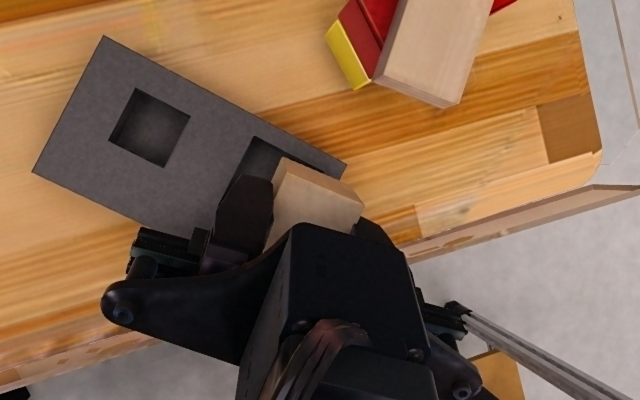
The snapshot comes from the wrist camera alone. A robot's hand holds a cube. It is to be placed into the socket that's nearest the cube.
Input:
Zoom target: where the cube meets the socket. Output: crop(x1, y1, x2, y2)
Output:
crop(200, 110, 440, 350)
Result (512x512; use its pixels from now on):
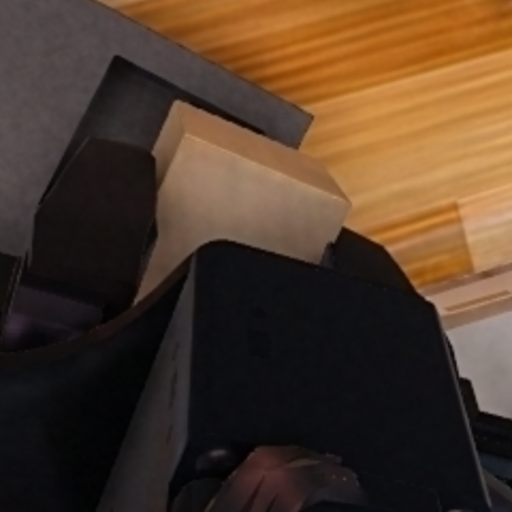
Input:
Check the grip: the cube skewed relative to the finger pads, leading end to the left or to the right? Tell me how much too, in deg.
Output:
0°
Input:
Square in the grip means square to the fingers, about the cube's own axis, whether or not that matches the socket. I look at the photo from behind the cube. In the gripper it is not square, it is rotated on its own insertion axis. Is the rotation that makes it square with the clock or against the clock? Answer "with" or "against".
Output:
against
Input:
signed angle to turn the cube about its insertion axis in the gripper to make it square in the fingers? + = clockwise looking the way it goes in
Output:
-6°
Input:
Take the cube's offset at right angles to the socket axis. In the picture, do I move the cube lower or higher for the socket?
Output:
Move it higher in the picture.
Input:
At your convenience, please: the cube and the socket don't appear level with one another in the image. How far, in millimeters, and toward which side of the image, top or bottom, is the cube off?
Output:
Toward the bottom, 5.6 mm
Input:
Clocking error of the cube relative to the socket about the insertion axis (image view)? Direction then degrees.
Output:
CCW 4 deg
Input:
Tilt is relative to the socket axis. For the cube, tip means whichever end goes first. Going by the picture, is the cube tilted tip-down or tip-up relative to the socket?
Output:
tip-up
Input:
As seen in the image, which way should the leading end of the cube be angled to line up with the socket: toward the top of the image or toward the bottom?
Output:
bottom
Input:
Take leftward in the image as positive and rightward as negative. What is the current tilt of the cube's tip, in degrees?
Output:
-4°
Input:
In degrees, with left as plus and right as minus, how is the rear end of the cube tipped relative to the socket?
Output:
+4°
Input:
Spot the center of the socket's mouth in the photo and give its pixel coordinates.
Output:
(153, 170)
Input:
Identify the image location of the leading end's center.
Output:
(216, 202)
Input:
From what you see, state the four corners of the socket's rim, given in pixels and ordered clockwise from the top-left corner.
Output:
(114, 53), (267, 132), (190, 285), (35, 209)
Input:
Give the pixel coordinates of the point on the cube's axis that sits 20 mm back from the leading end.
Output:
(226, 233)
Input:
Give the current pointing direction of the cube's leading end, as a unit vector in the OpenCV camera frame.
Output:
[-0.12, -0.26, 0.96]
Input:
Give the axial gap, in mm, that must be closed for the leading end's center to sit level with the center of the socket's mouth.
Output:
Hard to tell from nearly end-on: roughly 2 to 25 mm. A side view would help.
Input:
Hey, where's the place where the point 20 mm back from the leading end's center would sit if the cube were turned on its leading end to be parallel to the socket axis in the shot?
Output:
(234, 209)
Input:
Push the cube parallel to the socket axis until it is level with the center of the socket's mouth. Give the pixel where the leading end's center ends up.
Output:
(209, 199)
